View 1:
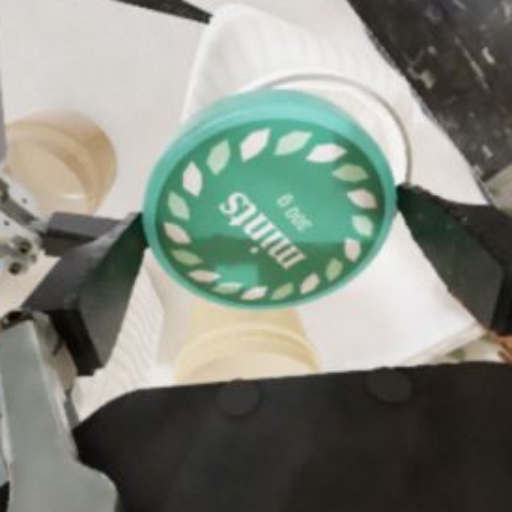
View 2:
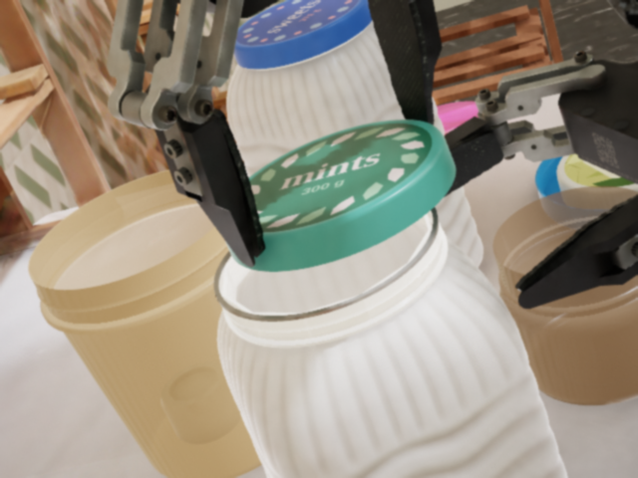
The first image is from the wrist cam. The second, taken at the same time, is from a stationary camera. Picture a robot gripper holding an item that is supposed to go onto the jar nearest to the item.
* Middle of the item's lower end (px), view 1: x=266, y=209
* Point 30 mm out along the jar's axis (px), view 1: x=319, y=232
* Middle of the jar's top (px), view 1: x=302, y=190
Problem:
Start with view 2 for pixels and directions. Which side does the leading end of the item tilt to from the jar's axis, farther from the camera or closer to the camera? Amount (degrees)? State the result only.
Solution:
4 degrees closer
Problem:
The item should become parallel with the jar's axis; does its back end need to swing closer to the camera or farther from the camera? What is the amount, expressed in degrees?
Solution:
4 degrees closer
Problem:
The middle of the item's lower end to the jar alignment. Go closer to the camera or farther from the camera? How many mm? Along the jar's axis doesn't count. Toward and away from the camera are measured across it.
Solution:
10.2 mm closer
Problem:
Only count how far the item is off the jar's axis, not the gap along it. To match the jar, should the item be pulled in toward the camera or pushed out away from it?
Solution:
Pulled in
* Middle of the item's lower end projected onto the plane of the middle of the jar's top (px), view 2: x=347, y=224
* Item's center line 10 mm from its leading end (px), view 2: x=331, y=181
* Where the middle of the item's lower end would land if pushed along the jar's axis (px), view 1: x=264, y=198
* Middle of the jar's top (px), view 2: x=323, y=246
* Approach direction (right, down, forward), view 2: [0.32, 0.83, 0.46]
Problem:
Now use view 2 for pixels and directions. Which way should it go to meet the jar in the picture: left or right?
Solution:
Left
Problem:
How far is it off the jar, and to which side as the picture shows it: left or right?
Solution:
11.1 mm to the right
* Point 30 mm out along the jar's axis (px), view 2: x=296, y=176
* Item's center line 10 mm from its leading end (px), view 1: x=269, y=224
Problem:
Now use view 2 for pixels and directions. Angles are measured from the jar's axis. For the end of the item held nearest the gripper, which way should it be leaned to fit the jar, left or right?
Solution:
right
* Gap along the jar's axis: 8.5 mm
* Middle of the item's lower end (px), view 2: x=340, y=205
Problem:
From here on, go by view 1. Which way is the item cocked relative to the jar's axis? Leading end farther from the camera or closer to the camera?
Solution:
Closer
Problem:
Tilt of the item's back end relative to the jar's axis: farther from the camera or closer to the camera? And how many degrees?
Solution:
4 degrees farther
